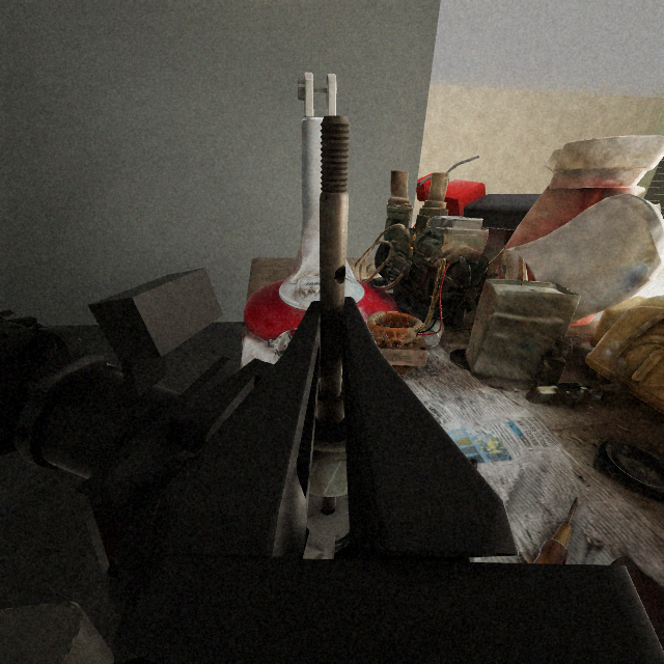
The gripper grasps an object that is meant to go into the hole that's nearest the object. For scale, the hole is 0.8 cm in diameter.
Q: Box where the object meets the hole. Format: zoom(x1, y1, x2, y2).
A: zoom(260, 430, 370, 540)
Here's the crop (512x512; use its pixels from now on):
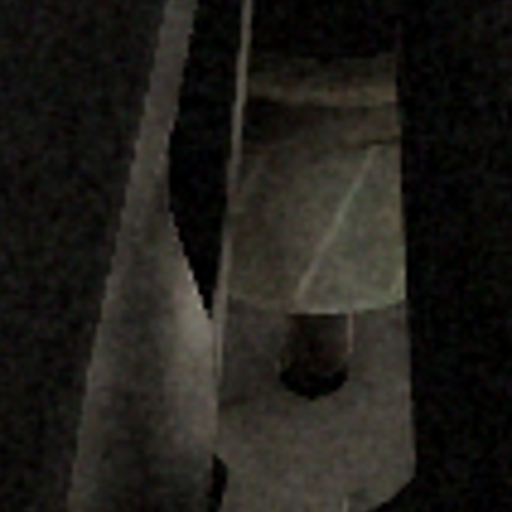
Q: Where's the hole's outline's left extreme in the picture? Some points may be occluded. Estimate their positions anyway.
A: [278, 363]
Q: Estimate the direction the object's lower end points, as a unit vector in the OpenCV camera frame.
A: [-0.02, 0.87, 0.50]
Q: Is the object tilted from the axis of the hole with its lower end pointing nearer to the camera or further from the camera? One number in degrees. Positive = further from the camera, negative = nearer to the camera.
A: +4
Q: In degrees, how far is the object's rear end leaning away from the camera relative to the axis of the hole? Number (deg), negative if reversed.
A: -4
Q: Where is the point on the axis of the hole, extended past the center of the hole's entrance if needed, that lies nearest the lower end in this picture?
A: [314, 339]
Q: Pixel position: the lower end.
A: [317, 343]
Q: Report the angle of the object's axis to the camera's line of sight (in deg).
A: 30 degrees
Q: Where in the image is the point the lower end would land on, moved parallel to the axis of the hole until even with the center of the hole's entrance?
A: [316, 368]
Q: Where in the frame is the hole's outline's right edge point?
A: [349, 364]
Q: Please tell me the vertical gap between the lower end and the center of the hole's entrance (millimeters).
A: 4 mm
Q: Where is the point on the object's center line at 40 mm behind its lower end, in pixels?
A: [321, 111]
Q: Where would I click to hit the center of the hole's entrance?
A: [313, 364]
